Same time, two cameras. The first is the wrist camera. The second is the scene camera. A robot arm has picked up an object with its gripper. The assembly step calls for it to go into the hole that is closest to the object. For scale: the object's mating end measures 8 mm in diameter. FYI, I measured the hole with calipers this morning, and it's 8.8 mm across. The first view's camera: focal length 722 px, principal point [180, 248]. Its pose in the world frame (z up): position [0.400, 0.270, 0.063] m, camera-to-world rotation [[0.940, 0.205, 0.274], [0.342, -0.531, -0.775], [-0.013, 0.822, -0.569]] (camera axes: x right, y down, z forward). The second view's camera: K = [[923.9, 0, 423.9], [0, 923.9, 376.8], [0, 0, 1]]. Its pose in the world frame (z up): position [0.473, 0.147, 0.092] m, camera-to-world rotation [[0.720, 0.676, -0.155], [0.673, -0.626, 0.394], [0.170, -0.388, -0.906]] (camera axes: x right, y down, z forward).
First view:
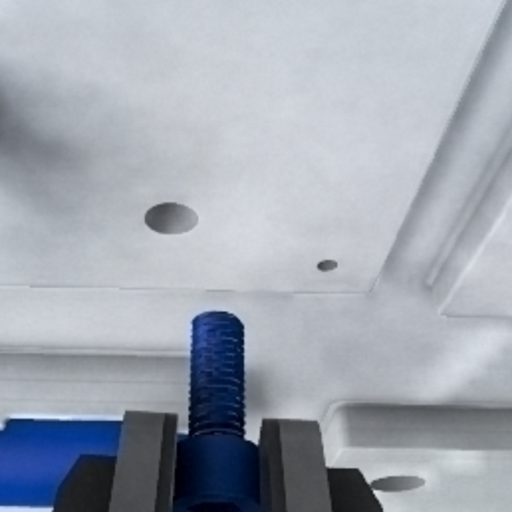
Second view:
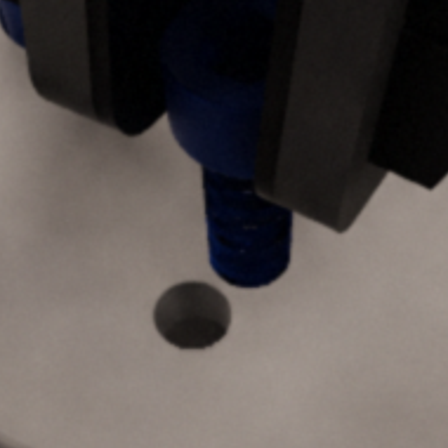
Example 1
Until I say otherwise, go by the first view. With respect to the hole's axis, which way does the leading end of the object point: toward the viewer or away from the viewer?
Away

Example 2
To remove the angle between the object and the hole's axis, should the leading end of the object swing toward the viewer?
Yes

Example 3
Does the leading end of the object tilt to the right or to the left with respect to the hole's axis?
Right

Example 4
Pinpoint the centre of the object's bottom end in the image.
[217, 323]

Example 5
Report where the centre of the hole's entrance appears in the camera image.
[171, 219]

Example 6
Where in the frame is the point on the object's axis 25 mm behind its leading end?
[216, 486]

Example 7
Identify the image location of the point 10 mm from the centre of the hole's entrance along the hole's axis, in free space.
[170, 269]

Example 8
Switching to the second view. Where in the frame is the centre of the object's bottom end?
[250, 255]

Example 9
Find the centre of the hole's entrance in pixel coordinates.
[193, 314]

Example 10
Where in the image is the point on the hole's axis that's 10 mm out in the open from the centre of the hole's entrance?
[187, 274]

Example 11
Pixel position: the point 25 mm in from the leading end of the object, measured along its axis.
[247, 76]

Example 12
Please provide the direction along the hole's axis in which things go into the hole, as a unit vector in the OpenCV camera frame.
[-0.17, 0.39, 0.91]

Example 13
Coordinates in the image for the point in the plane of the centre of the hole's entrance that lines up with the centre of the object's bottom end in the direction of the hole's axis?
[250, 340]

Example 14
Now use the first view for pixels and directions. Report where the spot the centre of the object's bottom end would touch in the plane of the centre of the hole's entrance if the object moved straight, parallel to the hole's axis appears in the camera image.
[216, 219]

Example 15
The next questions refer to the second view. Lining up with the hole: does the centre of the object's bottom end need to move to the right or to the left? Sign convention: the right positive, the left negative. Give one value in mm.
-7

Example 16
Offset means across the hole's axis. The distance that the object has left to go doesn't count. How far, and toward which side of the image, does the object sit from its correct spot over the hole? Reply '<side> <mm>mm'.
right 7mm
